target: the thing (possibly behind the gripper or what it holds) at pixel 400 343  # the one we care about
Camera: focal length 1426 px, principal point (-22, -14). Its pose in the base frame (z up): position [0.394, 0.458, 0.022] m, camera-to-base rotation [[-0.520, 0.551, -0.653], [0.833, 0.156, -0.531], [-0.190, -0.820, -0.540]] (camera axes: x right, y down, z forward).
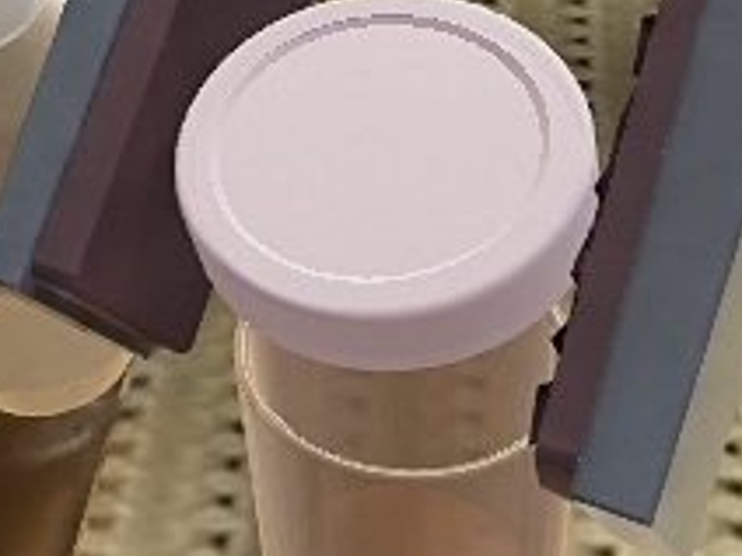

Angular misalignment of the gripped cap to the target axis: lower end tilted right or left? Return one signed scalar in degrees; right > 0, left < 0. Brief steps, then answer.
Lower end at (387, 195)
10 mm back along its center line: (362, 92)
If it were straight, that would be at (380, 63)
The difference has a component of 19.5 px left
At about 18.59 px/mm, that's 19.5 / 18.59 = 1.0 mm
Its rear end leans asin(1.0 / 10) = 6° that way, so its lower end points right
So: 6

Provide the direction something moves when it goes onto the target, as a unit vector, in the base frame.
[0.00, 0.00, -1.00]

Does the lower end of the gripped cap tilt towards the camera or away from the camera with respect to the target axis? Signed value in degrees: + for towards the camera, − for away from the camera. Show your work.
Lower end at (387, 195)
10 mm back along its center line: (362, 92)
If it were straight, that would be at (380, 63)
The difference has a component of 24.4 px towards the camera
At about 11.15 px/mm, that's 24.4 / 11.15 = 2.2 mm
Its rear end leans asin(2.2 / 10) = 13° that way, so its lower end points away from the camera
So: -13

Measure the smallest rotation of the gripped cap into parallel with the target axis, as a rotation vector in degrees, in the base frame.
[-1, -14, 0]

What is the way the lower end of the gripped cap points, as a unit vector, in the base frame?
[-0.24, 0.02, -0.97]

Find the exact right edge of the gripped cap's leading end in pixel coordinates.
(600, 181)

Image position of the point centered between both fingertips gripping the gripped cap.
(320, 398)

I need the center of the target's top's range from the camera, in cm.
9.9 cm

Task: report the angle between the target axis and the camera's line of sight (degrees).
42

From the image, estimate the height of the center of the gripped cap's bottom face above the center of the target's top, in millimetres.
13.0

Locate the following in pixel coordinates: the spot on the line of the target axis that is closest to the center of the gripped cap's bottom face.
(393, 194)
